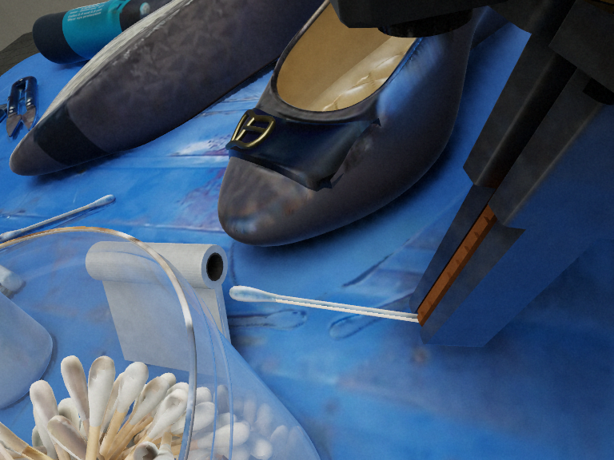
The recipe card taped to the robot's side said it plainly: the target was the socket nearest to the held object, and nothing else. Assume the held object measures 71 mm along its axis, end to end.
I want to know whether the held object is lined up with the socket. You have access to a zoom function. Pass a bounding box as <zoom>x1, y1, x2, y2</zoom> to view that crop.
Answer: <zoom>190, 220, 340, 370</zoom>
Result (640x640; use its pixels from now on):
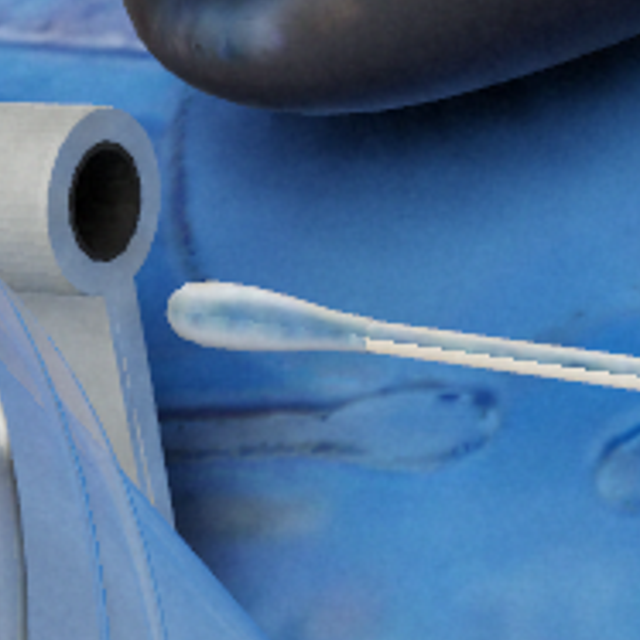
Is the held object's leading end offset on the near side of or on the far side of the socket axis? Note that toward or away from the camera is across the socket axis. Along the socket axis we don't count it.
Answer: far side
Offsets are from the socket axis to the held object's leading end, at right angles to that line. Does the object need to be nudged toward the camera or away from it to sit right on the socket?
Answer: Toward it
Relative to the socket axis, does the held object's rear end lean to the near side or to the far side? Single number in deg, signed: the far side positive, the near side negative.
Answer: 7
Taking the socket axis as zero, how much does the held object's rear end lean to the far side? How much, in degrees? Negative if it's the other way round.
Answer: 7
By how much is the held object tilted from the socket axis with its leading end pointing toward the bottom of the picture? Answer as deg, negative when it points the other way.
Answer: -3
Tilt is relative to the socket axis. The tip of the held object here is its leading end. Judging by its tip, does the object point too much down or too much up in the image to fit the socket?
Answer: up
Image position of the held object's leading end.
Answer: (171, 308)
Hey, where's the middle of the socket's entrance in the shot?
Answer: (106, 201)
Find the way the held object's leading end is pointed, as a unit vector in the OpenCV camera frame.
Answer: [-0.95, -0.08, 0.30]
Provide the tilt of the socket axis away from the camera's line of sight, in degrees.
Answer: 54 degrees
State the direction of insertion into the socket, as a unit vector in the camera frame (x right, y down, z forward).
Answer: [-0.91, -0.01, 0.41]
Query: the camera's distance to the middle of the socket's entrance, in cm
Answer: 12.9 cm
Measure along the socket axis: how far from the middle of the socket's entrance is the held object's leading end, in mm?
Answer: 2.6 mm
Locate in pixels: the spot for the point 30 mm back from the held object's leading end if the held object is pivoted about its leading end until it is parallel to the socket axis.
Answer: (570, 340)
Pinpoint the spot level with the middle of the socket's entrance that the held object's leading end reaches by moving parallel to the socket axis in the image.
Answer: (140, 305)
